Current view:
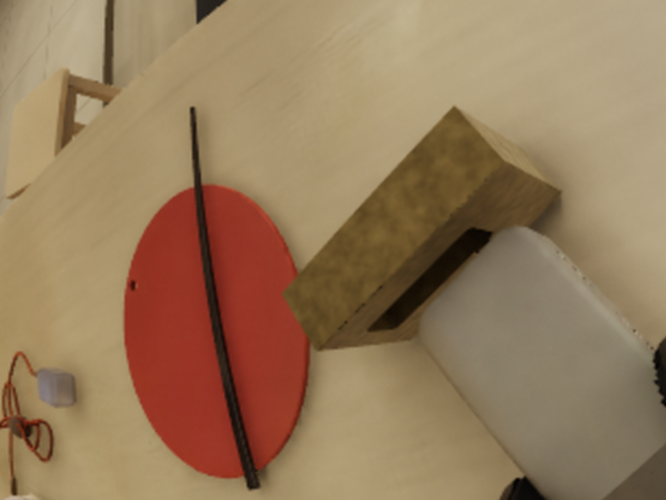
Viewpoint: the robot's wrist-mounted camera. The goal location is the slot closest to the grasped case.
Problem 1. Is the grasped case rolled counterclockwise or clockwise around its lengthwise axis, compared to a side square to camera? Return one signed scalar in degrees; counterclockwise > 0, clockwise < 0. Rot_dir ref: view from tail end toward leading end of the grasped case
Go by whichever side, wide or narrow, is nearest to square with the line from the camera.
16
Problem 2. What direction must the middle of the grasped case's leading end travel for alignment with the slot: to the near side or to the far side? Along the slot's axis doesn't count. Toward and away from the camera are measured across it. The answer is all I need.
Far side
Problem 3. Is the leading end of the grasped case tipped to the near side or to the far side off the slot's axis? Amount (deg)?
7 degrees to the far side
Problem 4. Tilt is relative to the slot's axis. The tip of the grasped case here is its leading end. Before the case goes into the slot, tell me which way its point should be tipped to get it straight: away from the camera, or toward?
Toward
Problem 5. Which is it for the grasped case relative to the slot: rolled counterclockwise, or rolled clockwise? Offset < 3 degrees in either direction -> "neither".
neither
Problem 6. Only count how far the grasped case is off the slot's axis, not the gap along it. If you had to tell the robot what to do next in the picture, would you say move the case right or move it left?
I'd say move it left.
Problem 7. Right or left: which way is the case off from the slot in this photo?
It's off to the right.
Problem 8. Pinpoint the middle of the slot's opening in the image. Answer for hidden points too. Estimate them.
(429, 282)
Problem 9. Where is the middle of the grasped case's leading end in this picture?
(471, 274)
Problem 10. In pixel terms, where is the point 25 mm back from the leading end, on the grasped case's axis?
(515, 326)
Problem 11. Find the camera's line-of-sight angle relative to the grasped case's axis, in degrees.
65
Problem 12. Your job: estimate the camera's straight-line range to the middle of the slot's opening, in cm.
22.3 cm
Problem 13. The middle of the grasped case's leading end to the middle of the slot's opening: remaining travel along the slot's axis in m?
0.012 m
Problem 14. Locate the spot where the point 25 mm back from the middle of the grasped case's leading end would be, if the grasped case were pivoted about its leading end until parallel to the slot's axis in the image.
(515, 329)
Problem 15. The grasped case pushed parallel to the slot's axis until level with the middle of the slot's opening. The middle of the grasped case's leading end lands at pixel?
(451, 250)
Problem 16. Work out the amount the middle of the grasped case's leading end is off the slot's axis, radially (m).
0.019
